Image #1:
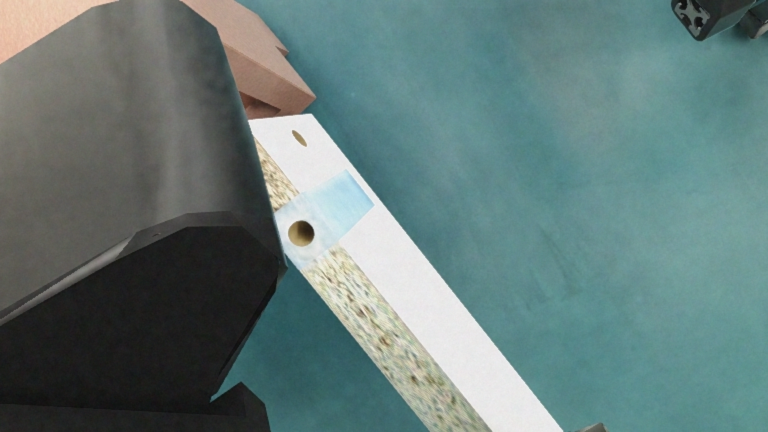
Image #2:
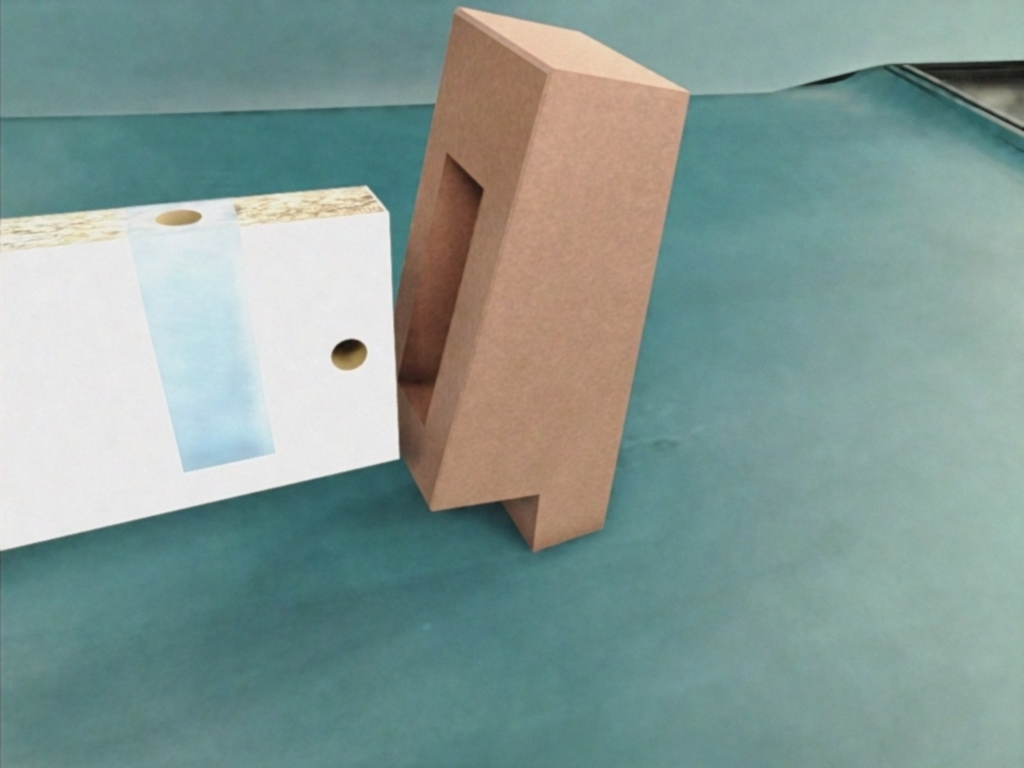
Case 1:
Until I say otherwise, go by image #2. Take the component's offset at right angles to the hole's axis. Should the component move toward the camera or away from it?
away
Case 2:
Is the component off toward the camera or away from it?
toward
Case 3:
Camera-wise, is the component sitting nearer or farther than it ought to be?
nearer
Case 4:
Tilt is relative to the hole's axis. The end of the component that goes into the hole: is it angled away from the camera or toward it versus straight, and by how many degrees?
Toward the camera, 8°
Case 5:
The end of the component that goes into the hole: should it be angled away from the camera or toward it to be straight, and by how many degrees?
Away from the camera, 8°
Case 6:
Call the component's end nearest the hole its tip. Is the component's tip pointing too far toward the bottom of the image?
No
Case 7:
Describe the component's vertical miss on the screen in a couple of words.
Too far down
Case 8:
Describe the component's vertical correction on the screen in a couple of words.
Move it up
